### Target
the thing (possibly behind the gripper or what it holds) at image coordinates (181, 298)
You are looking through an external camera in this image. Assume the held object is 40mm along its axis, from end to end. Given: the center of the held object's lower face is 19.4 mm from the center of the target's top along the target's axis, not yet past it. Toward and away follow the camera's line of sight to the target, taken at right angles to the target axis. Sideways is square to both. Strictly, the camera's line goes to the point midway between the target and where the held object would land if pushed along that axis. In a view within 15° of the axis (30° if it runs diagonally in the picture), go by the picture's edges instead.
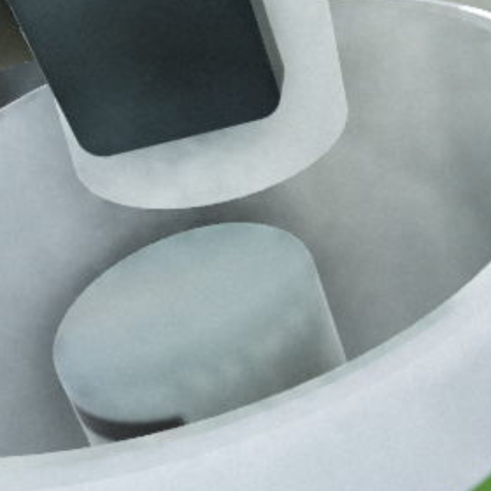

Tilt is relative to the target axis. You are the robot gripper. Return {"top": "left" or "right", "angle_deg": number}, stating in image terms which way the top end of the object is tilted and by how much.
{"top": "right", "angle_deg": 5.6}

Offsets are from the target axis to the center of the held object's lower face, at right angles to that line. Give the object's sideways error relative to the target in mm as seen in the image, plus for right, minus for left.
+10.9 mm

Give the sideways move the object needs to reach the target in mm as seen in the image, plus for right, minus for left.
-10.9 mm

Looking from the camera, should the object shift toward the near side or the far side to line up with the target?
Near side

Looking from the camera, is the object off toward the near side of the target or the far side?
Far side
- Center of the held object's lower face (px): x=213, y=131
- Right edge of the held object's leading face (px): x=343, y=93
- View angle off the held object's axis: 62.4°
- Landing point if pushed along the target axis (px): x=257, y=254
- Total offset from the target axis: 11.3 mm
